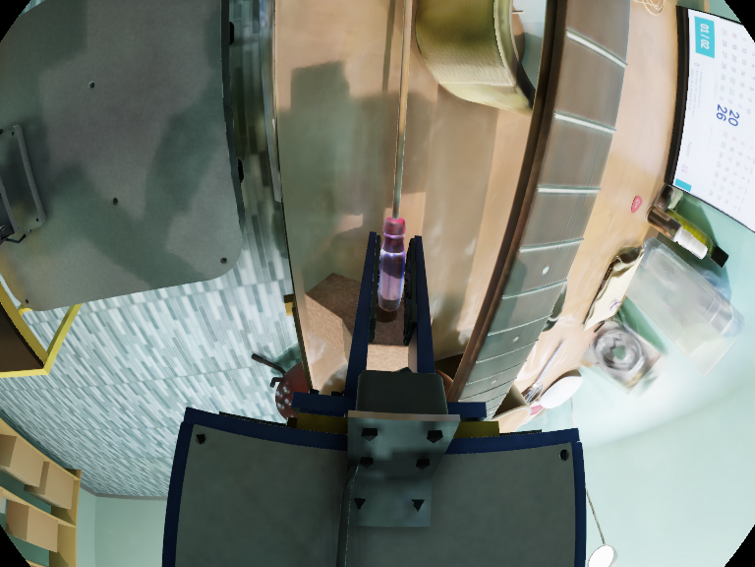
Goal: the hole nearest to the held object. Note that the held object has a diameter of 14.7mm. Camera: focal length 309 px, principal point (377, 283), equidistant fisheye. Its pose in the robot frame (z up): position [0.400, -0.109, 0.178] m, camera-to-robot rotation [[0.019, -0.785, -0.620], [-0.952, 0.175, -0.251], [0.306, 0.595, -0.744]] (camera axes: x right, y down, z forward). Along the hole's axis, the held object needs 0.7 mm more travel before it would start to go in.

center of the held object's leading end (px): (389, 306)
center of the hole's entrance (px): (385, 313)
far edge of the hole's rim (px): (385, 305)
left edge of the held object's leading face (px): (378, 306)
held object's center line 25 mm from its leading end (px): (391, 271)
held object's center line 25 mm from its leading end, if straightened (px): (390, 274)
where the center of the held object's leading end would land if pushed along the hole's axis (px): (388, 307)

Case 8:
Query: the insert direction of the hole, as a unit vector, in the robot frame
[-1.00, 0.00, 0.00]

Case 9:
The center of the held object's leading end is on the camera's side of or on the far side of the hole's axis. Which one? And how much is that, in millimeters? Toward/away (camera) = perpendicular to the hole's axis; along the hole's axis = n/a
5.6 mm to the far side

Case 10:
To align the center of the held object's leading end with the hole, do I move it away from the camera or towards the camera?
towards

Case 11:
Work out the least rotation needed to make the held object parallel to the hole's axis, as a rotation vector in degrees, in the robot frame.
[0, -7, 4]

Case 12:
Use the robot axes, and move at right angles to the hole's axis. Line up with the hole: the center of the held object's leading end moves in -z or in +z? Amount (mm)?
4.4 mm +z

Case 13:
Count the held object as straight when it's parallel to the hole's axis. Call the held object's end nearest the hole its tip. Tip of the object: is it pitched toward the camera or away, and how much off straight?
Toward, 8.0°
